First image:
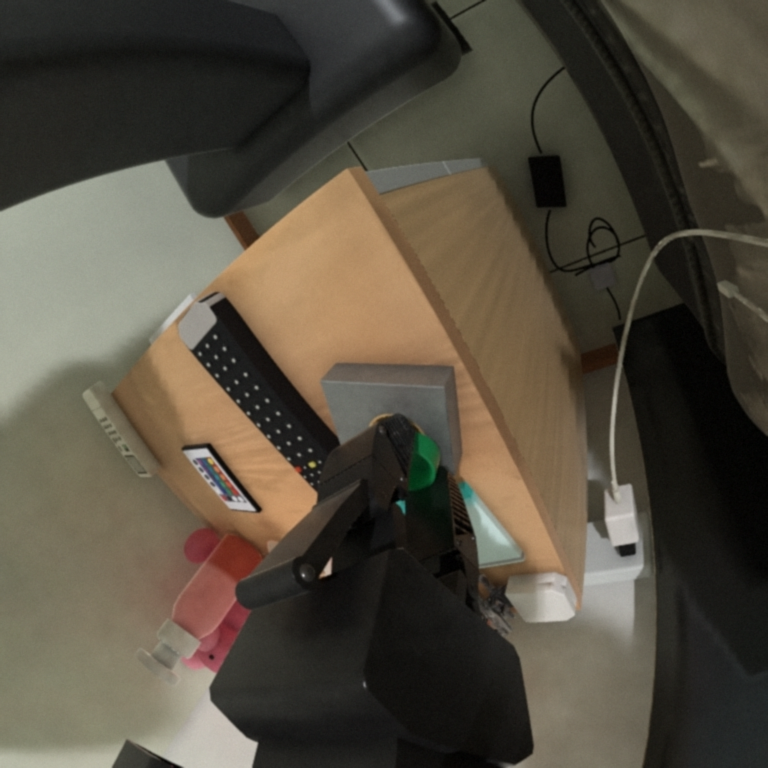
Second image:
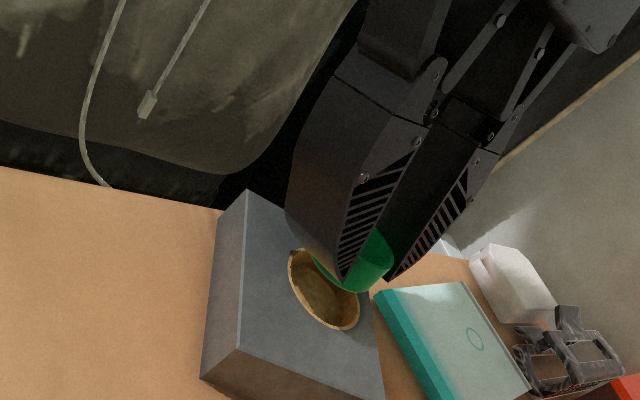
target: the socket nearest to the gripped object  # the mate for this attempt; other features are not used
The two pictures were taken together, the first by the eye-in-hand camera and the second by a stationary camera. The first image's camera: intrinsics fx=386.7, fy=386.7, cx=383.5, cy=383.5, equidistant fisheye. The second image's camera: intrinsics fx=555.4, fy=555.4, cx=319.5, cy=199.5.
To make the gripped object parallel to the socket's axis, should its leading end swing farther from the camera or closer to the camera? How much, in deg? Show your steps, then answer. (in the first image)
If it were straight, the gripped object would be seen about 47° from end-on
It's seen about 43° from end-on
Its rear end leans 47 - 43 = 4° closer to the camera, so its leading end points farther from the camera
Final answer: 4° closer

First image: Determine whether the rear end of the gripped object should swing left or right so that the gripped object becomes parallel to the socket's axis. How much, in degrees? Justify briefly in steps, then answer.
Leading end at (413, 451)
10 mm back along its center line: (408, 463)
If it were straight, that would be at (407, 464)
The difference has a component of 1.3 px right
At about 1.9 px/mm, that's 1.3 / 1.9 = 0.7 mm
Its rear end leans asin(0.7 / 10) = 4° that way, so its leading end points left
Final answer: 4° left
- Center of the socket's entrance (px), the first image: (397, 439)
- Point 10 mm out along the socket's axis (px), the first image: (391, 451)
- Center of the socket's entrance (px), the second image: (325, 287)
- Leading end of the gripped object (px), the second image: (337, 263)
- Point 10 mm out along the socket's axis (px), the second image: (342, 272)
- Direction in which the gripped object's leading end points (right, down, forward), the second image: [-0.60, 0.68, 0.42]
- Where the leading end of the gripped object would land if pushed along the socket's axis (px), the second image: (329, 269)
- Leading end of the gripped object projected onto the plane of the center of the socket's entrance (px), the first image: (415, 445)

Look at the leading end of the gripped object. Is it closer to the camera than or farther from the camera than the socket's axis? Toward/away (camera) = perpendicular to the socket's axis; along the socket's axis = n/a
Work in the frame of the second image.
Farther

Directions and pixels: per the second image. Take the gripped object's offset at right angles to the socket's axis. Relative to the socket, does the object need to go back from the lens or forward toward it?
Forward toward the lens, 10.1 mm.
